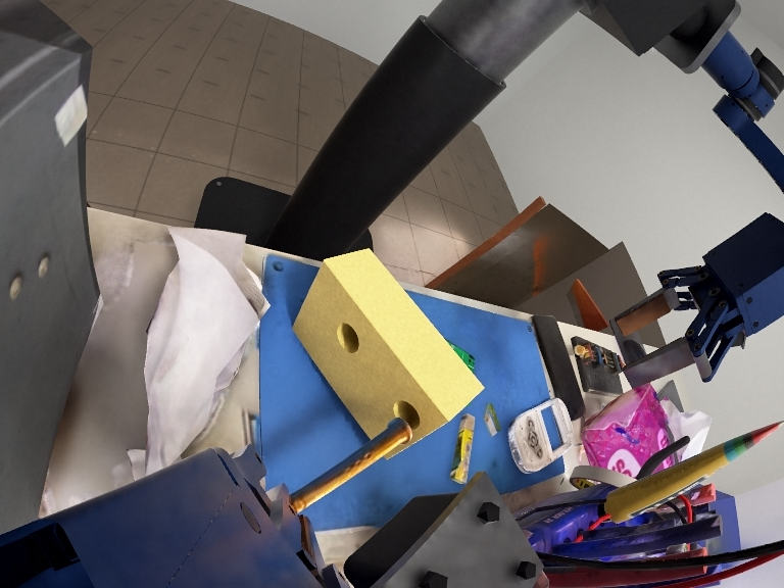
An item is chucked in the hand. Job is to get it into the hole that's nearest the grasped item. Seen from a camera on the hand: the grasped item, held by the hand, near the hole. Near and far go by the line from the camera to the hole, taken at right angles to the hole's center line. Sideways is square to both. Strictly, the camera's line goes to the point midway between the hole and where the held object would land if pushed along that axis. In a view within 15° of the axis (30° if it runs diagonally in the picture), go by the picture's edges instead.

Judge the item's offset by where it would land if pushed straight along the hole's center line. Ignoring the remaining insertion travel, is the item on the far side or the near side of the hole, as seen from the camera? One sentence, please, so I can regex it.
It is on the near side.
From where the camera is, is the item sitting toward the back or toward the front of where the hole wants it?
front
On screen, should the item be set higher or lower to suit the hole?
higher
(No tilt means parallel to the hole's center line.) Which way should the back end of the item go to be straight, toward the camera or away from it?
Toward the camera, by 11°.
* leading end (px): (405, 427)
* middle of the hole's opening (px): (406, 415)
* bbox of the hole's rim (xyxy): [393, 400, 420, 429]
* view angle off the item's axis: 64°
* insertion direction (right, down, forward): [0.65, -0.26, 0.71]
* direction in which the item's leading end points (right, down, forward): [0.73, -0.36, 0.58]
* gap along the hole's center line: 7.7 mm
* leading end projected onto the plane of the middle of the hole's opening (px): (414, 420)
